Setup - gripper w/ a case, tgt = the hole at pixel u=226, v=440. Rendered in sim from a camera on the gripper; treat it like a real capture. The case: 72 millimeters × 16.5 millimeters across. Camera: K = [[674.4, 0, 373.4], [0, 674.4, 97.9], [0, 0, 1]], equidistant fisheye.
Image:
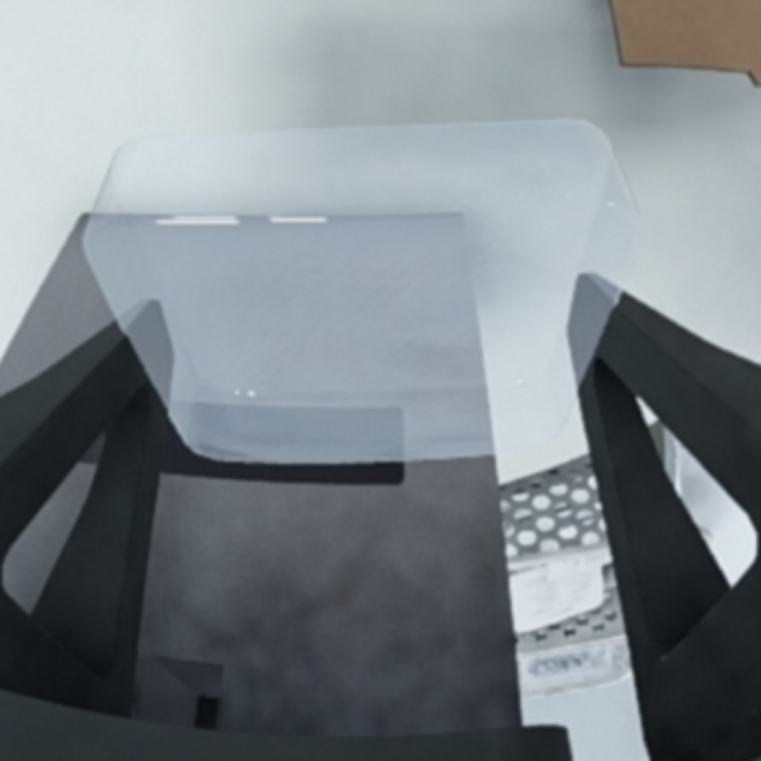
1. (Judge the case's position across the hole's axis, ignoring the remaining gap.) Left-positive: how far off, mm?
-30 mm
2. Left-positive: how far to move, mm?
30 mm
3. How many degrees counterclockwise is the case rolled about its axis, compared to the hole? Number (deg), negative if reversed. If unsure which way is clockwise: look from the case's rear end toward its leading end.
+2.3
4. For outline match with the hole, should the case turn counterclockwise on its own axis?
No
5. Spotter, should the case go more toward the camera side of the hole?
No
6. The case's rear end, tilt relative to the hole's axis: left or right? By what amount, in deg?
Left, 1.3°
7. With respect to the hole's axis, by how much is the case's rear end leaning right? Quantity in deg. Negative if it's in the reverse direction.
-1.3
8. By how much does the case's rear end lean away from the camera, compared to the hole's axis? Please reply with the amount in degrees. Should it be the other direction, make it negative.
-8.4
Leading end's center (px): [373, 427]
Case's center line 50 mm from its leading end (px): [364, 278]
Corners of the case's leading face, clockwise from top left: [219, 392], [525, 382], [538, 451], [211, 462]
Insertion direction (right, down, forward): [0.04, 0.88, 0.47]
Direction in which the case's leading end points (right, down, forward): [0.02, 0.80, 0.60]
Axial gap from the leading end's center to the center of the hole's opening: 0.006 m
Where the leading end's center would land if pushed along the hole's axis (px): [374, 443]
